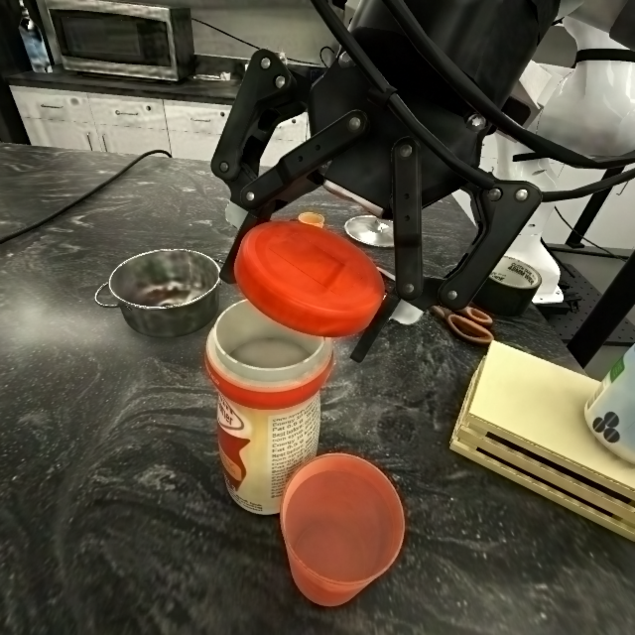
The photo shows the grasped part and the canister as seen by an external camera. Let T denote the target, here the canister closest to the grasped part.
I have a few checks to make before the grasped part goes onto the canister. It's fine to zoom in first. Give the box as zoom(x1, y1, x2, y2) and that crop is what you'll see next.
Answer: zoom(140, 180, 430, 470)
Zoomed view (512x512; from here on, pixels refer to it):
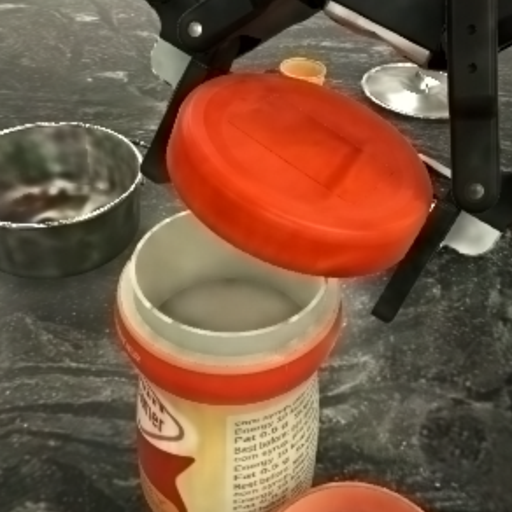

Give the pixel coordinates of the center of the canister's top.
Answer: [231, 262]

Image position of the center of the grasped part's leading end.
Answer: [296, 182]

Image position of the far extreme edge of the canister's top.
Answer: [237, 204]

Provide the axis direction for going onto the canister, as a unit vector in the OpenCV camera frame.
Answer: [-0.09, 0.77, 0.63]

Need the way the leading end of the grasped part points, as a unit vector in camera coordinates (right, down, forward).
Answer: [-0.34, 0.71, 0.62]

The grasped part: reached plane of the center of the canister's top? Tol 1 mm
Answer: No

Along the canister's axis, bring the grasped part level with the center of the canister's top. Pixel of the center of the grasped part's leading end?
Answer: [288, 280]

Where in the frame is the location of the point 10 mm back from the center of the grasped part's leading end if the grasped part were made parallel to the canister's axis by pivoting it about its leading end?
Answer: [299, 152]

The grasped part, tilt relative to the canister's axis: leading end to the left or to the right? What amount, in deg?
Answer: 15° left

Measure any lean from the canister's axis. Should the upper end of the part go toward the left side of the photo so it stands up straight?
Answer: Yes

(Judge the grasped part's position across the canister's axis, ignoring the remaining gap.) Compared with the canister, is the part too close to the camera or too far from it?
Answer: Too close

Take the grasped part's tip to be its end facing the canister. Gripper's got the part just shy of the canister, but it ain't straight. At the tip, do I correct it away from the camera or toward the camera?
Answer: Toward

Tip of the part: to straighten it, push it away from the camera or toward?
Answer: Toward
